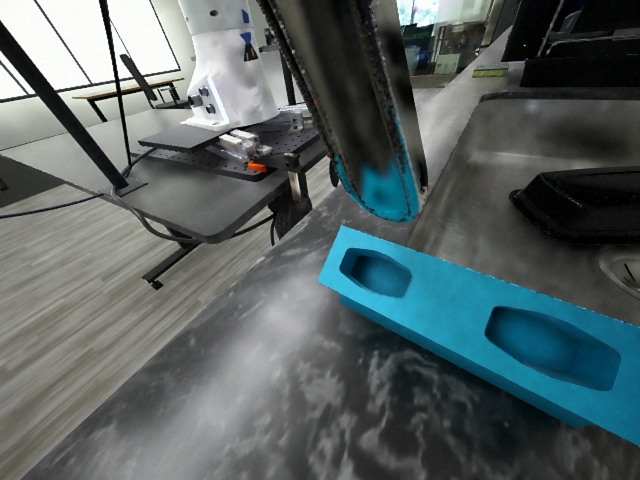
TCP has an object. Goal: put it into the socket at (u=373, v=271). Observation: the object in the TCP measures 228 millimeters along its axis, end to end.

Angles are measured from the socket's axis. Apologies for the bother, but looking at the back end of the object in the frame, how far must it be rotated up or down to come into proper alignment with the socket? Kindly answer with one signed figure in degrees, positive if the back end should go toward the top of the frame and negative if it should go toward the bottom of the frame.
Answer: +3°
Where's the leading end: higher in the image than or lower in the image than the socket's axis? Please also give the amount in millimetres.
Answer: Higher, 18 mm
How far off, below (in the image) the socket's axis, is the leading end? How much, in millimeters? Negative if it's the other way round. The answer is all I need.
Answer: -18
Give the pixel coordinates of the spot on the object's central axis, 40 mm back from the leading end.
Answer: (367, 136)
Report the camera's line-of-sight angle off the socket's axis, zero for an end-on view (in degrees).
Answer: 12°
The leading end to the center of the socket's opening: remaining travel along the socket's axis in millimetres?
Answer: Hard to tell from nearly end-on: probably 3 to 14 mm. A side view would settle it.
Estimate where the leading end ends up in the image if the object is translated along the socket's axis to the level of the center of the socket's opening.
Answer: (394, 222)
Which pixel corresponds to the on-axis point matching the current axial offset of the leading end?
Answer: (366, 266)
